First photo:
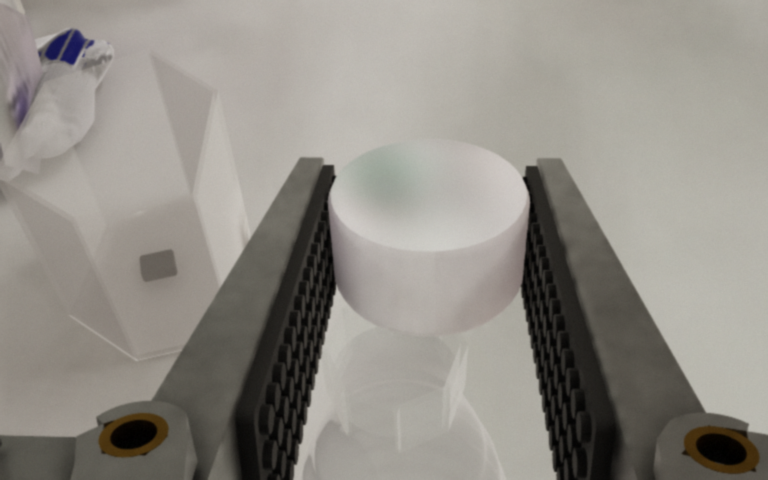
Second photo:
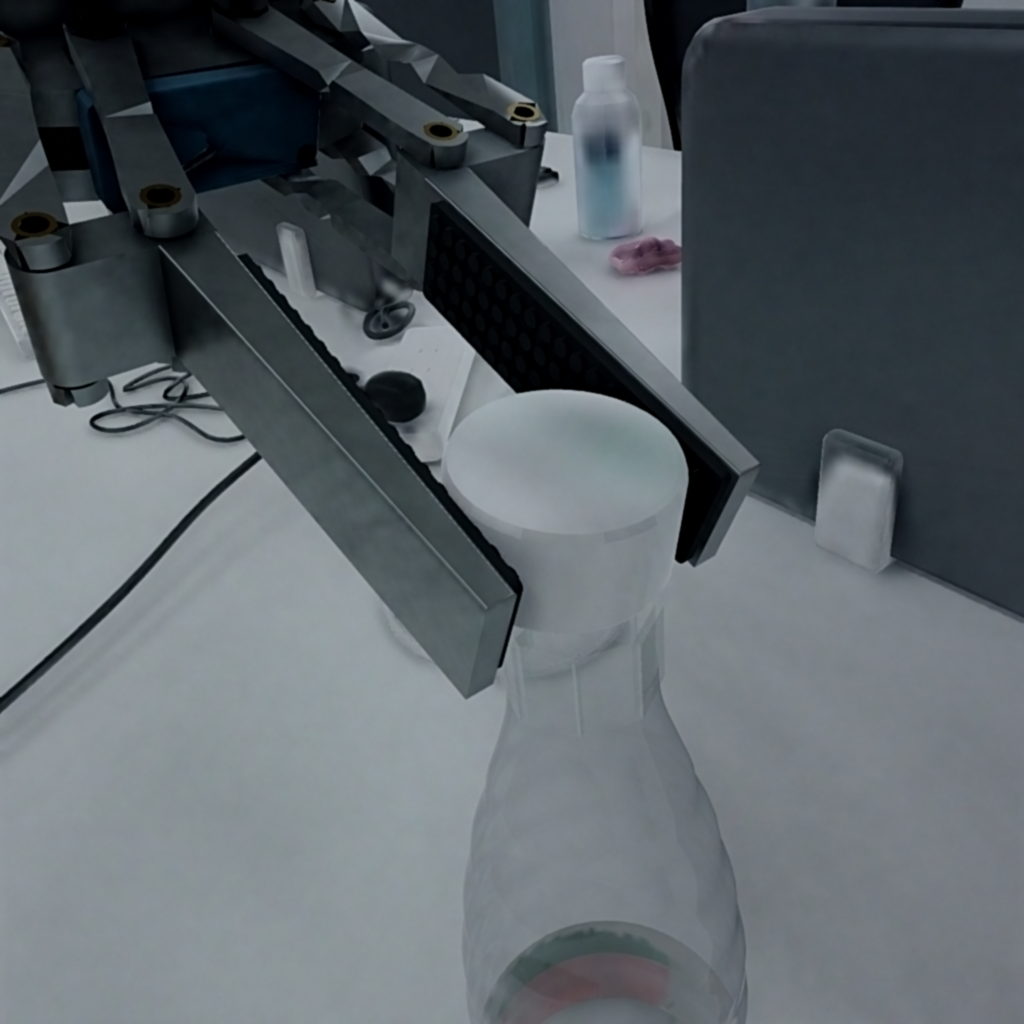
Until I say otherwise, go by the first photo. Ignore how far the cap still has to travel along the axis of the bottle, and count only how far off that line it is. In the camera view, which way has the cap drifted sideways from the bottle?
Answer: To the right
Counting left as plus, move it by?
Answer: 6.5 mm
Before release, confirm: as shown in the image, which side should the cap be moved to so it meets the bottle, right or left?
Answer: Left
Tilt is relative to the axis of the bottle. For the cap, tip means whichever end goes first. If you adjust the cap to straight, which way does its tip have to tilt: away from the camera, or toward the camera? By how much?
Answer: Away from the camera, 10 degrees
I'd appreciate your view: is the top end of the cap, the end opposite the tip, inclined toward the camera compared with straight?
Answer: No
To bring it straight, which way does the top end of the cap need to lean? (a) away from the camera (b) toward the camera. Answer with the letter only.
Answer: b
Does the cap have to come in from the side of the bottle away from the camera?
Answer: Yes
